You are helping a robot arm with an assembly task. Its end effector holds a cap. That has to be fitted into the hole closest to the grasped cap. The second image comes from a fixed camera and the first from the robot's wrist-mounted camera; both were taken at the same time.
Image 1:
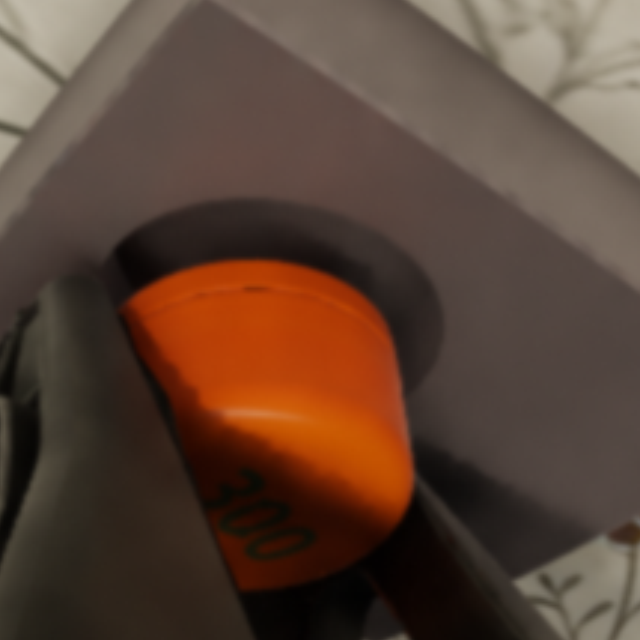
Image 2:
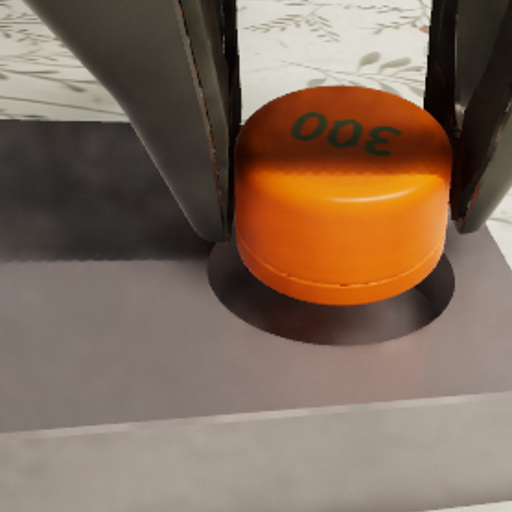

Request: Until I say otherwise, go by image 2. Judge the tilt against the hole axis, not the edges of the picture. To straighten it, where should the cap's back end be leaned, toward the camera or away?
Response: It should be leaned away from the camera.
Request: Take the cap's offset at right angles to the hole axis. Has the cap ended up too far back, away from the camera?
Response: Yes
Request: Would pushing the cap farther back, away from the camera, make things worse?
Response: Yes
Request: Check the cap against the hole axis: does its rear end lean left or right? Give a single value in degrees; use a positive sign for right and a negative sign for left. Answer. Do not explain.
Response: -3.1
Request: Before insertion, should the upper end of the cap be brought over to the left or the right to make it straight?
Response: right
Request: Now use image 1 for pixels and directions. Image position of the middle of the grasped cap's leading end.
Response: (243, 370)
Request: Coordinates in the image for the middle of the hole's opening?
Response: (266, 328)
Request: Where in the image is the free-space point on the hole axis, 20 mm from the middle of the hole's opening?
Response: (245, 493)
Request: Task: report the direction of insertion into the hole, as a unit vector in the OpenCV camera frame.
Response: [0.11, -0.67, 0.74]
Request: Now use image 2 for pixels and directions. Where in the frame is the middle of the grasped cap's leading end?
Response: (342, 233)
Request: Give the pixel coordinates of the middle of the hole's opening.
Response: (334, 267)
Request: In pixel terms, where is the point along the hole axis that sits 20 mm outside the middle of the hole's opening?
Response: (347, 148)
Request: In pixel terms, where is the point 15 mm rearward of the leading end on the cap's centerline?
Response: (345, 151)
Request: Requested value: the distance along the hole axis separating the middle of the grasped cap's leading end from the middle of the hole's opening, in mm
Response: 5.0 mm
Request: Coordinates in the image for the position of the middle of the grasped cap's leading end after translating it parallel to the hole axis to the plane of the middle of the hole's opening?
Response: (339, 261)
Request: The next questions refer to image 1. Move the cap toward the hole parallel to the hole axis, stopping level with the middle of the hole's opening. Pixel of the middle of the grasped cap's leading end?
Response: (249, 332)
